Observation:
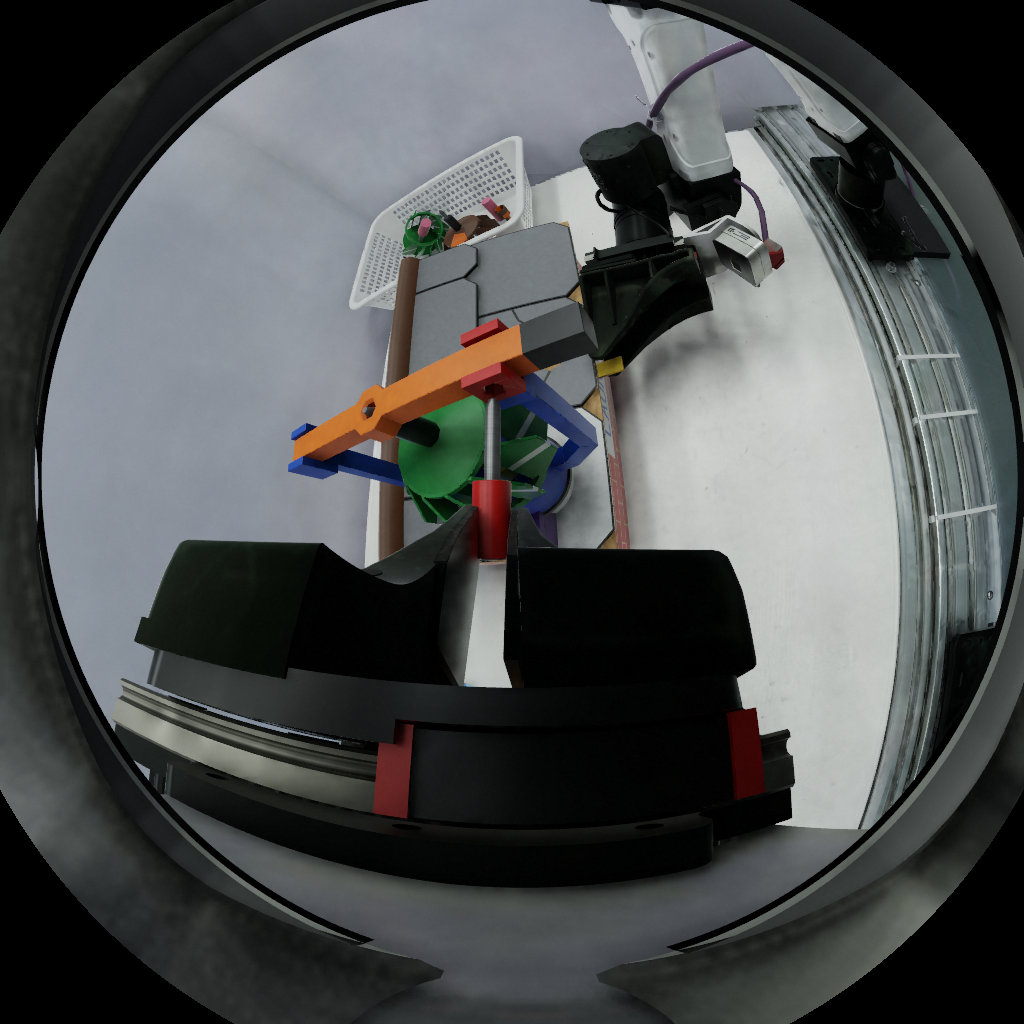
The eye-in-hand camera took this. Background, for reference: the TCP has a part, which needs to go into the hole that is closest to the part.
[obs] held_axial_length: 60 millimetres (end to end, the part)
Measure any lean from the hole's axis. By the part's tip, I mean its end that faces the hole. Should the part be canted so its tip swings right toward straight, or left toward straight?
Left
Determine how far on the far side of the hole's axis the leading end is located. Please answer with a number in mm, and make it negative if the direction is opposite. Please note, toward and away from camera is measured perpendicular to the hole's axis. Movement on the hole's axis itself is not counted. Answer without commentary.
+2
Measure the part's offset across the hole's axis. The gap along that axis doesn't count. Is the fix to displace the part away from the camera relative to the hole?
No
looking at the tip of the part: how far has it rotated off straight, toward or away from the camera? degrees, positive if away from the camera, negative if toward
-10°
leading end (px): (493, 399)
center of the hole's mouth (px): (494, 389)
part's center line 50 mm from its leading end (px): (491, 530)
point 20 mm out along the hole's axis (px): (497, 437)
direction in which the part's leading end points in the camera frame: [0.01, -1.00, 0.03]
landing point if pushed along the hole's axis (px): (492, 392)
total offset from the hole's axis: 2 mm
